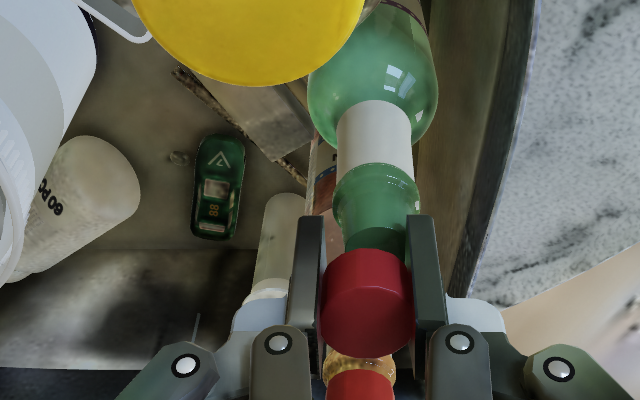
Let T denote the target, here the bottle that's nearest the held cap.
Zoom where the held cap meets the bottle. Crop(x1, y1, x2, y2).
crop(280, 180, 460, 360)
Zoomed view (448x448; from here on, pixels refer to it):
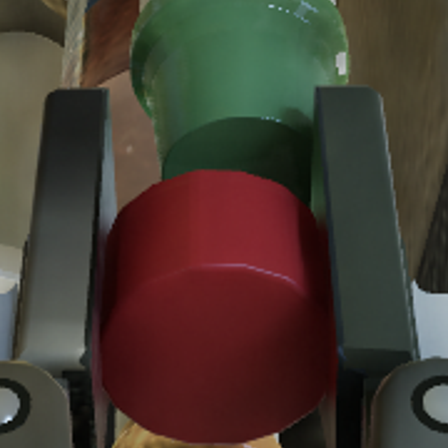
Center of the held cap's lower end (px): [213, 259]
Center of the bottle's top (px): [243, 178]
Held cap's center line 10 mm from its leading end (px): [216, 327]
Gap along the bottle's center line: 12.4 mm
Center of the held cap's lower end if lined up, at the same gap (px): [246, 261]
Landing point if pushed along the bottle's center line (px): [212, 175]
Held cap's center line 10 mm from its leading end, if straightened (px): [215, 334]

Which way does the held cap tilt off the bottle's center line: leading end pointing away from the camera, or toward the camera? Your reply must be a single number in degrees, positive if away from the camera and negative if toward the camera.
5

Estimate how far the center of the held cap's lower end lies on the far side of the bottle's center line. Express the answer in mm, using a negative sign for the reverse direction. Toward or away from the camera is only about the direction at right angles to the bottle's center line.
-0.5

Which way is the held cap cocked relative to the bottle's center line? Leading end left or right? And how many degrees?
Left, 1°
